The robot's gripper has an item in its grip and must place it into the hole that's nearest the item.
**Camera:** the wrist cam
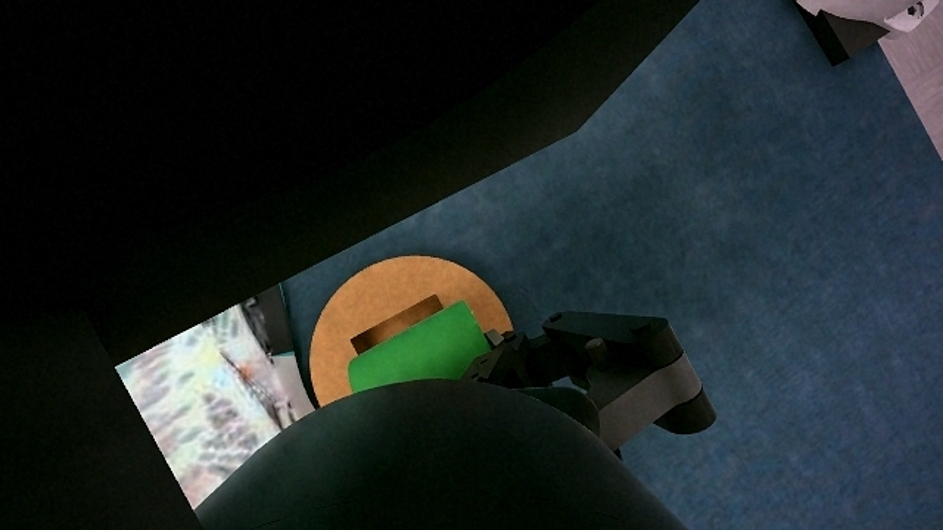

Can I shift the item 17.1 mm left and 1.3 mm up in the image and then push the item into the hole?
Not yet. Tilt the item's back end 5° down in the image, pivoting on its leading end. Then make that move, and guide it straight in.
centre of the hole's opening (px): (415, 358)
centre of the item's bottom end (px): (441, 364)
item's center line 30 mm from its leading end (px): (439, 373)
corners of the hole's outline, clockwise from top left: (349, 339), (435, 293), (480, 376), (395, 424)
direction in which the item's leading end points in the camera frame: [-0.05, 0.11, 0.99]
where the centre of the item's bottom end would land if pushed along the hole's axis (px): (441, 359)
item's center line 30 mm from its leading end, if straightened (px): (441, 378)
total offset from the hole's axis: 17.1 mm
